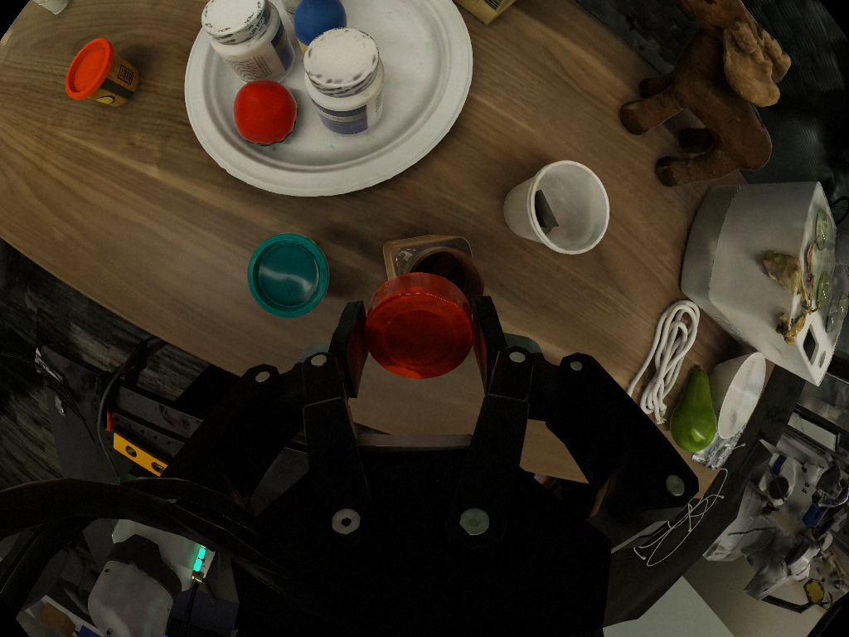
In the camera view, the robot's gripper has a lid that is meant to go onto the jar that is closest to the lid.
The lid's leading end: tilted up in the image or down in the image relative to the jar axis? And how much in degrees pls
up, 18°
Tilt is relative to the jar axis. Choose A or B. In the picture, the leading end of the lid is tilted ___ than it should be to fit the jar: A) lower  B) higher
B
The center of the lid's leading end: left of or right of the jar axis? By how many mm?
left, 14.8 mm
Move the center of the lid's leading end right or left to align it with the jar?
right
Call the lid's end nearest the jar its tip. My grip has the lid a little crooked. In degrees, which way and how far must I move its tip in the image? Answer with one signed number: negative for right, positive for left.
10°
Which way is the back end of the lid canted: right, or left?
It's canted left.
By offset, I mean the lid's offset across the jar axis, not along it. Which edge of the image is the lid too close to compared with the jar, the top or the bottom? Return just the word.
bottom
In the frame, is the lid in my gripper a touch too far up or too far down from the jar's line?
down
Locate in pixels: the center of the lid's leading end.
(419, 318)
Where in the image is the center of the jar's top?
(446, 287)
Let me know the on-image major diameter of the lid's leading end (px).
103 px
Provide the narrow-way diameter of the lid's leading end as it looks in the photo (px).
86 px
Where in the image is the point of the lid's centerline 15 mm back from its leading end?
(418, 339)
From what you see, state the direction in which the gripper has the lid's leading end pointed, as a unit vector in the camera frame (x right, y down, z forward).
[0.01, -0.54, 0.84]
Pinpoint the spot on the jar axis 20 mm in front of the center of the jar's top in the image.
(457, 295)
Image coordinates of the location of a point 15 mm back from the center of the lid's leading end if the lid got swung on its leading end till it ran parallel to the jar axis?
(425, 328)
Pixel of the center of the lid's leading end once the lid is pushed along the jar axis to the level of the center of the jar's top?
(415, 311)
